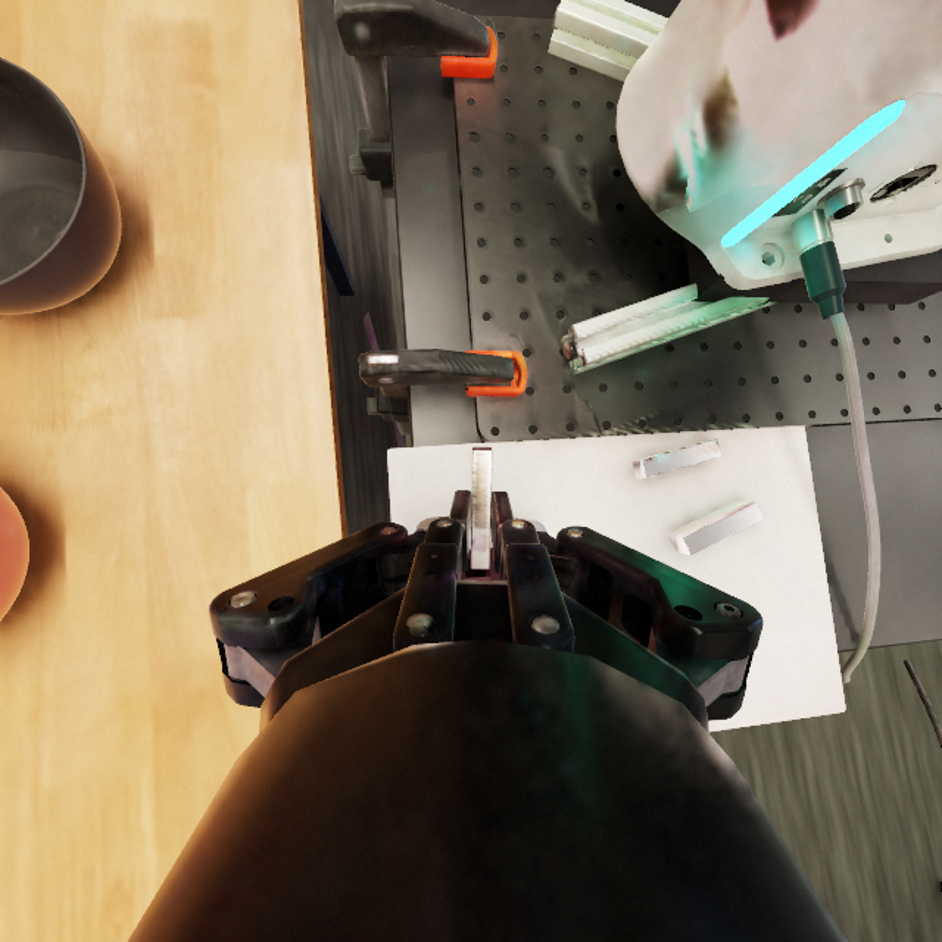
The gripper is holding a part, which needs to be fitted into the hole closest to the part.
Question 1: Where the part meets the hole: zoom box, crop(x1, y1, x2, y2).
crop(420, 470, 570, 620)
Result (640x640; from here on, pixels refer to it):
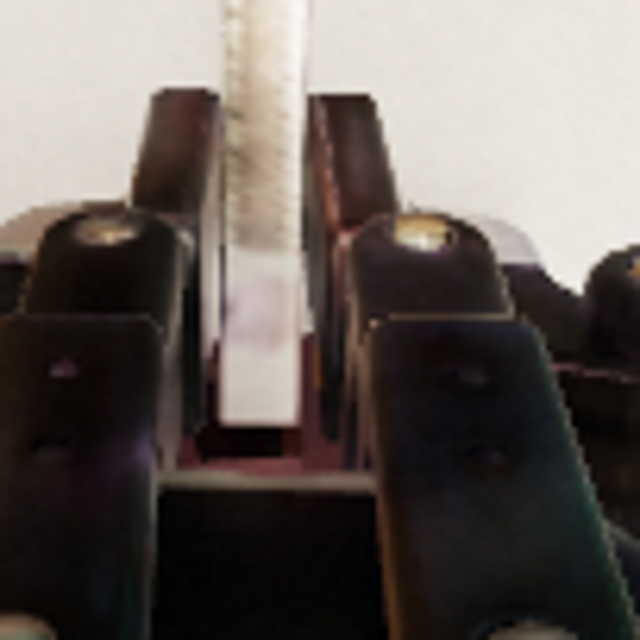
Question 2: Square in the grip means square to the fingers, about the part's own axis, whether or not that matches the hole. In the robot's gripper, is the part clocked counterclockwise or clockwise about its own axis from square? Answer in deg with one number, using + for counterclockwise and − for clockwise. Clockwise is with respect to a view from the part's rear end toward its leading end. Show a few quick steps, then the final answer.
Across its leading end, its midline runs from [218, 405] to [297, 406]
Square in the fingers, that would run from [218, 405] to [297, 407]
So it's rolled about 1° counterclockwise
=> +1
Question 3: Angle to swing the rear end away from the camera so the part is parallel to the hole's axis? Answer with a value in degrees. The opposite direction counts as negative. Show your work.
If it were straight, the part would be seen about 54° from end-on
It's seen about 64° from end-on
Its rear end leans 64 - 54 = 10° farther from the camera, so its leading end points closer to the camera
=> -10
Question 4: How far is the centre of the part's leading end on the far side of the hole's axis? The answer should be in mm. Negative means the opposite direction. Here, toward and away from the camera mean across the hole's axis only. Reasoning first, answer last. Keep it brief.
Leading end at [258, 406], hole at [243, 417]
Gap along the axis ≈ 1.3 mm
Pushed straight in, it lands at [257, 415]
Its miss has a component of 1.4 px farther from the camera
Scale that way ≈ 5.35 px/mm
Offset = 1.4 / 5.35 = 0.3 mm
=> +0.3
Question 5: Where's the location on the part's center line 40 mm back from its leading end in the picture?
[264, 66]
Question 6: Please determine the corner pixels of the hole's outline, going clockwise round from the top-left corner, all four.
[184, 381], [285, 374], [307, 455], [198, 463]
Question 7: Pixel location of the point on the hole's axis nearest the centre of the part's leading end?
[243, 407]
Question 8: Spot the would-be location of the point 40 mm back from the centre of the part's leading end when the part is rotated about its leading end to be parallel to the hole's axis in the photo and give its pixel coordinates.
[262, 88]
